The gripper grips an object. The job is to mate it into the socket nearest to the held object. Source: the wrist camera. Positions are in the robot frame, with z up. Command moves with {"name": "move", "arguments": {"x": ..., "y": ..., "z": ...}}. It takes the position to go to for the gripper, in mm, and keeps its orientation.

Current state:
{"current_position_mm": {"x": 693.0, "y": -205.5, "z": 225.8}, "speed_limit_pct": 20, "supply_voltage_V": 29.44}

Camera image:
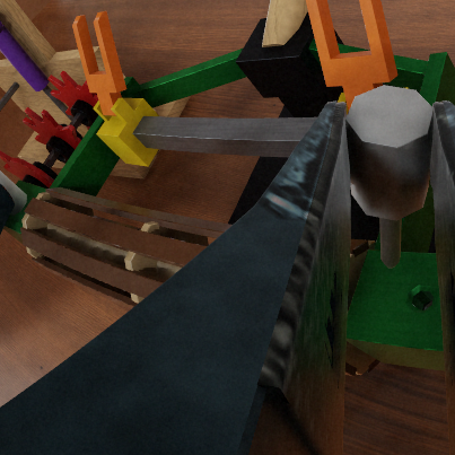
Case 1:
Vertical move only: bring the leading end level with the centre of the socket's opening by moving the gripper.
{"name": "move", "arguments": {"x": 693.0, "y": -205.5, "z": 206.3}}
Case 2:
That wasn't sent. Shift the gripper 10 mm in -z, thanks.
{"name": "move", "arguments": {"x": 693.0, "y": -205.5, "z": 215.8}}
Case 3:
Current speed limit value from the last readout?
20%
